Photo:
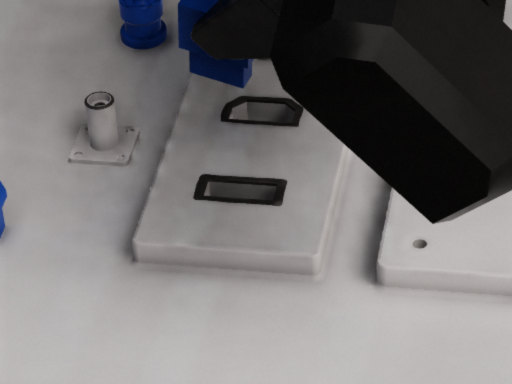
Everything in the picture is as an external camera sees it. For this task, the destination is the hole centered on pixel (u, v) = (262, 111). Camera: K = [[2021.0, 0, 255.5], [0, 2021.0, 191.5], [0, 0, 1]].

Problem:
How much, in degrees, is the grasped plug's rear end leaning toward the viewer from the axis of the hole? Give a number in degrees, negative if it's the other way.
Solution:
8
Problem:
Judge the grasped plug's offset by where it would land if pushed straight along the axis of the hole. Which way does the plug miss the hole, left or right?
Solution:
left
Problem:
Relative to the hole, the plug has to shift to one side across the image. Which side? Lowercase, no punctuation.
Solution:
right
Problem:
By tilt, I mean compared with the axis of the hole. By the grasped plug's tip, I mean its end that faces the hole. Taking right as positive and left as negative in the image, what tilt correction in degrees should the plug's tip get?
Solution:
3°
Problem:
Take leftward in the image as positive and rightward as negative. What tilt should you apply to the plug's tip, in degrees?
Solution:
-3°
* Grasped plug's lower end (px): [222, 71]
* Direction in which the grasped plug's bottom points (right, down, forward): [-0.01, 0.69, 0.72]
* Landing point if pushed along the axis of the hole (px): [225, 114]
